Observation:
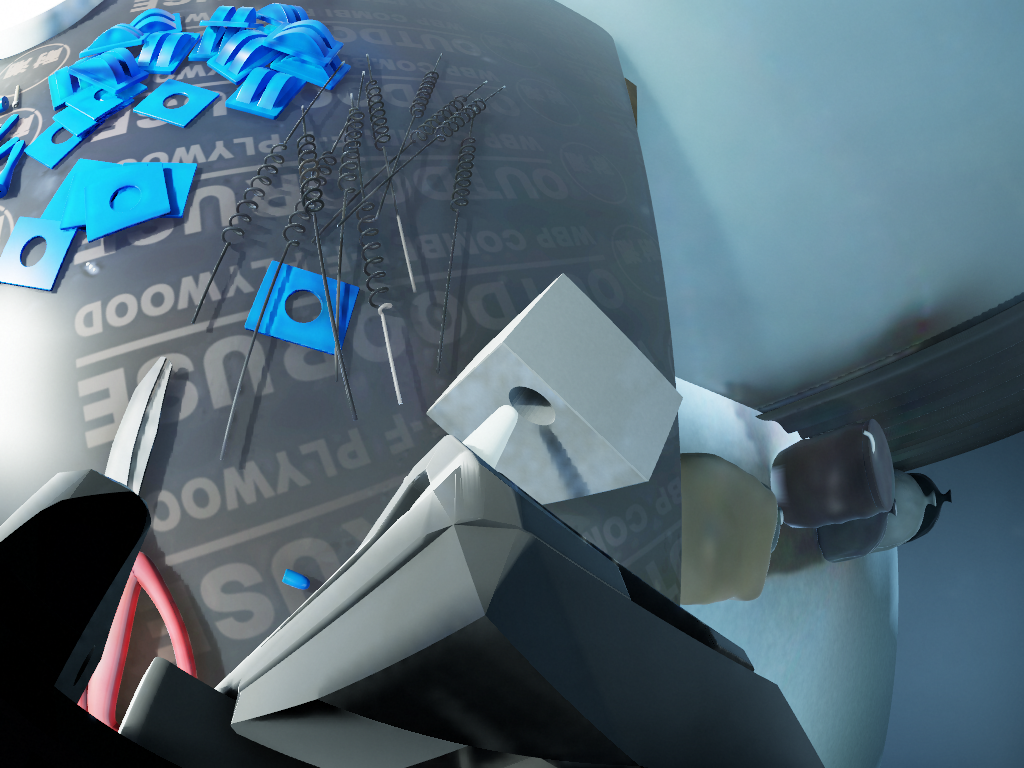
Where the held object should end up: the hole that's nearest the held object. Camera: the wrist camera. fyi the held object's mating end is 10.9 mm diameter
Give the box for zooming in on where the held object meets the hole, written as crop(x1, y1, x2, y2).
crop(430, 320, 600, 490)
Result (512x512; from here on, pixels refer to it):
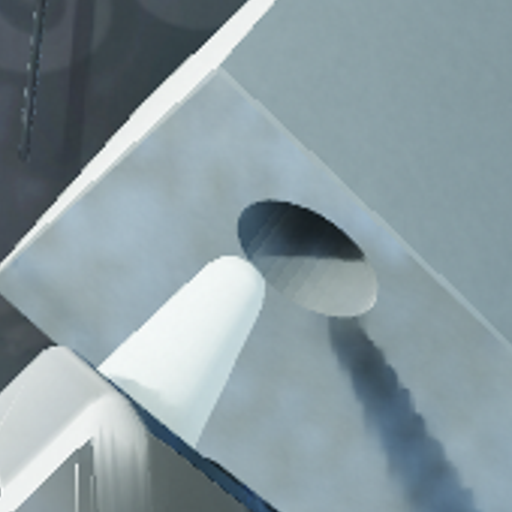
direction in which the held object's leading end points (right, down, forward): [0.50, -0.66, 0.56]
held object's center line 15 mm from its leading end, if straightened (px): [161, 383]
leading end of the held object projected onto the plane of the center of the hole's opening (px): [284, 217]
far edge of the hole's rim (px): [280, 293]
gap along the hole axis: 7.6 mm
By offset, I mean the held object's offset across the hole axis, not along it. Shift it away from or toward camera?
Away
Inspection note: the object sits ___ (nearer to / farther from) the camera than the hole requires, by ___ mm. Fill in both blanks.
Nearer to, 4.0 mm
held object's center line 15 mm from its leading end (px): [162, 384]
